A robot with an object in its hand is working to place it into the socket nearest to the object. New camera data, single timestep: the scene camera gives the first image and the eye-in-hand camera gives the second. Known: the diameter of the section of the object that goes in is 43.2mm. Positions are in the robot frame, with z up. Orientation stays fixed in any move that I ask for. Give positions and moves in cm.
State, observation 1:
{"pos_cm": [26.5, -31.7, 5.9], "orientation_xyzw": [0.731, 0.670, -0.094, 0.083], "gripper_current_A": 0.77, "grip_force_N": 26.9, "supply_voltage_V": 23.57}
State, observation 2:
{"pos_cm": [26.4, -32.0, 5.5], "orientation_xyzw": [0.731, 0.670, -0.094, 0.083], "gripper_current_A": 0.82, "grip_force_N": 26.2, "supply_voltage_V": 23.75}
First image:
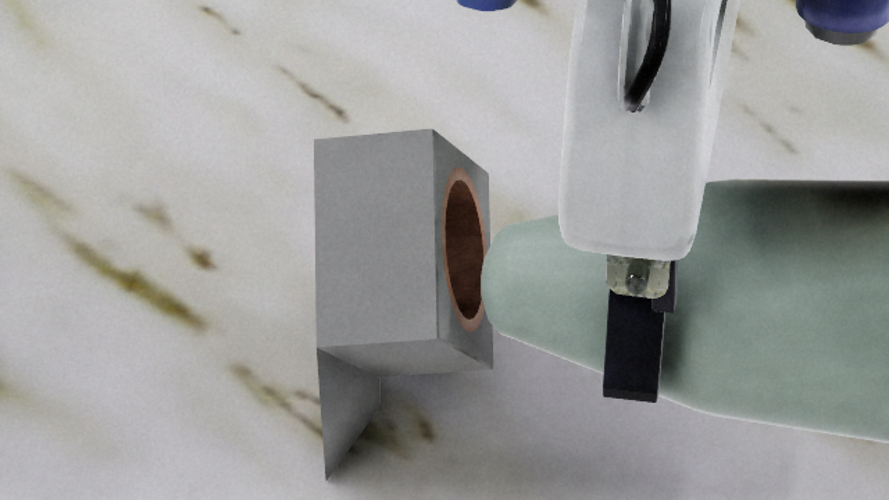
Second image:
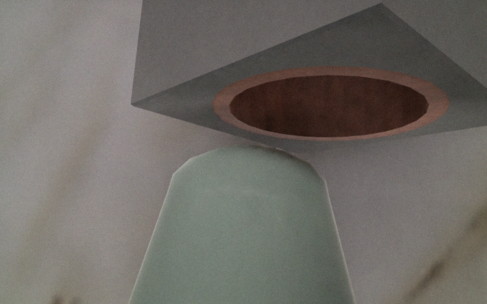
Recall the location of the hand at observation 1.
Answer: [26.5, -31.7, 5.9]
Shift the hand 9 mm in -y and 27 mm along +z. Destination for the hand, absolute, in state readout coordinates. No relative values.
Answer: [26.4, -32.9, 8.2]
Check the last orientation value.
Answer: [0.731, 0.670, -0.094, 0.083]
